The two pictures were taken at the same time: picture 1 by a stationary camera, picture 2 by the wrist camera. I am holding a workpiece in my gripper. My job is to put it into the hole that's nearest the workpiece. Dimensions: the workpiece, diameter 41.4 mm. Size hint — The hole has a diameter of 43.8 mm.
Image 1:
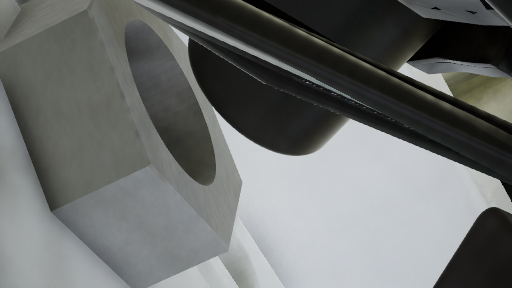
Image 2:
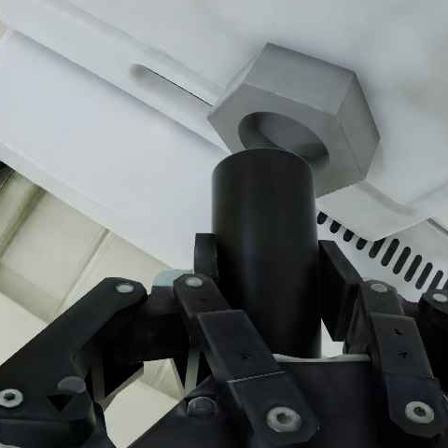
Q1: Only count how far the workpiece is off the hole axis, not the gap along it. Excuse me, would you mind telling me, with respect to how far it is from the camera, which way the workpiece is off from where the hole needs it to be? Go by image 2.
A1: Too near the camera

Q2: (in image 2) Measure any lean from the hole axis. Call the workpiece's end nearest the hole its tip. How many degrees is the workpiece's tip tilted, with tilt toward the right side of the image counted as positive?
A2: -25.4°

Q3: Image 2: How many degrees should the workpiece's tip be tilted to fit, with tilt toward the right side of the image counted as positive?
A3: 25.4°

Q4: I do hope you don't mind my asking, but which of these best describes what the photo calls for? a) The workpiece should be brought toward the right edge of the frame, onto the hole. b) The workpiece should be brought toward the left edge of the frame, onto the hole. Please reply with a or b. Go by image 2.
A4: a

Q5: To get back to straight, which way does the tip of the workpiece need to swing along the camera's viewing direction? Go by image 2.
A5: Toward the camera

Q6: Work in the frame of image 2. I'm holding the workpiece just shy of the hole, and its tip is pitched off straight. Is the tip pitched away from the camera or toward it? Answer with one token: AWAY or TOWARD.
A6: AWAY

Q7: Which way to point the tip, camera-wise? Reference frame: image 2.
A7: Toward the camera.
